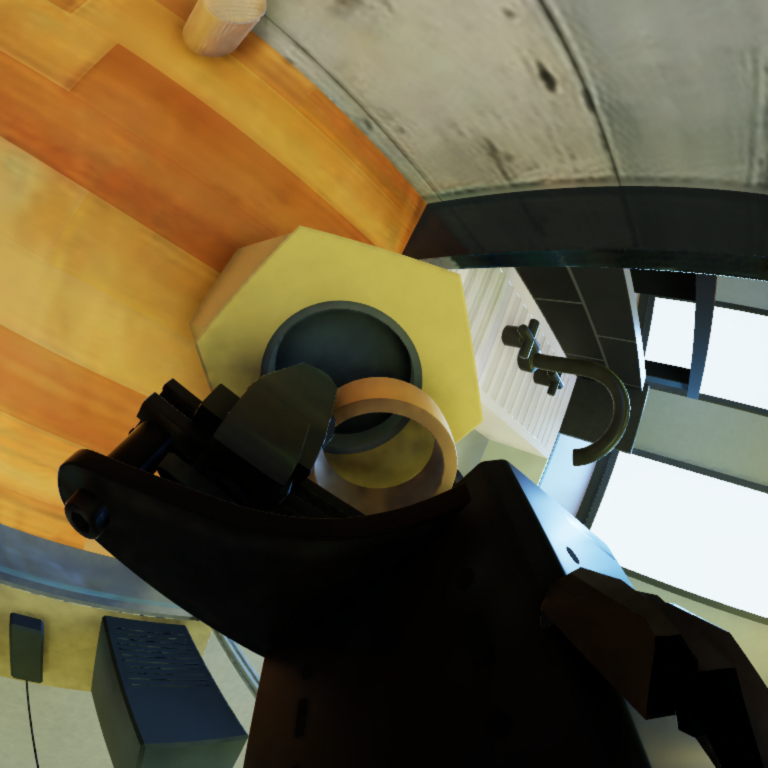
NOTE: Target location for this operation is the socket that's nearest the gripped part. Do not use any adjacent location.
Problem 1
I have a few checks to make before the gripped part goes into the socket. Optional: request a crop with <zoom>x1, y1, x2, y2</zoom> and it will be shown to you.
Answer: <zoom>150, 240, 480, 570</zoom>
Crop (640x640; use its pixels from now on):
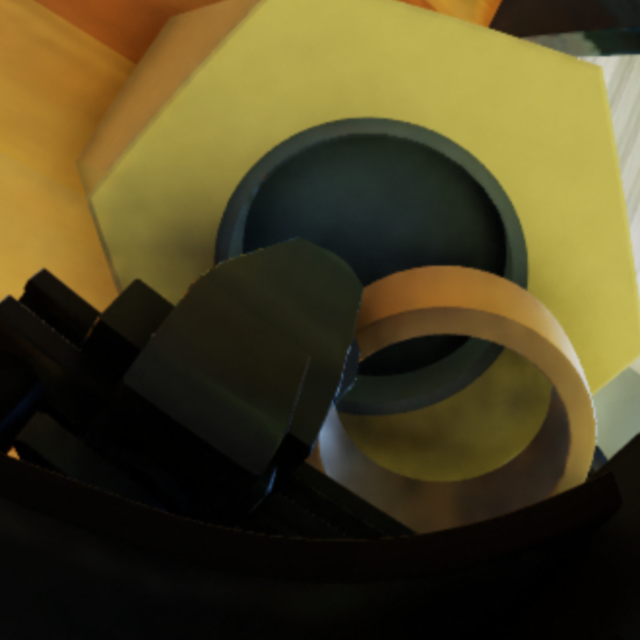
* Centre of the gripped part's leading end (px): (442, 392)
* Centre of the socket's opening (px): (369, 276)
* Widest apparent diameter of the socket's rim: 284 px
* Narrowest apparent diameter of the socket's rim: 267 px
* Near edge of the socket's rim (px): (374, 133)
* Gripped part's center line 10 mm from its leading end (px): (443, 428)
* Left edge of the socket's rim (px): (228, 269)
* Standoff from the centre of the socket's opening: 4.9 mm
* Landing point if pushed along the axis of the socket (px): (441, 377)
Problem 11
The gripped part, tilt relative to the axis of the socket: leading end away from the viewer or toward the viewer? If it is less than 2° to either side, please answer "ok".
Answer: ok
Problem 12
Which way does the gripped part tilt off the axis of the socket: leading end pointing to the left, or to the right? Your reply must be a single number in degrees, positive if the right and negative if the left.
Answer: 1
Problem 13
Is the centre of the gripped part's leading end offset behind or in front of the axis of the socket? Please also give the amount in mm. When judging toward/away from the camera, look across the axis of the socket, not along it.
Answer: 15.7 mm behind
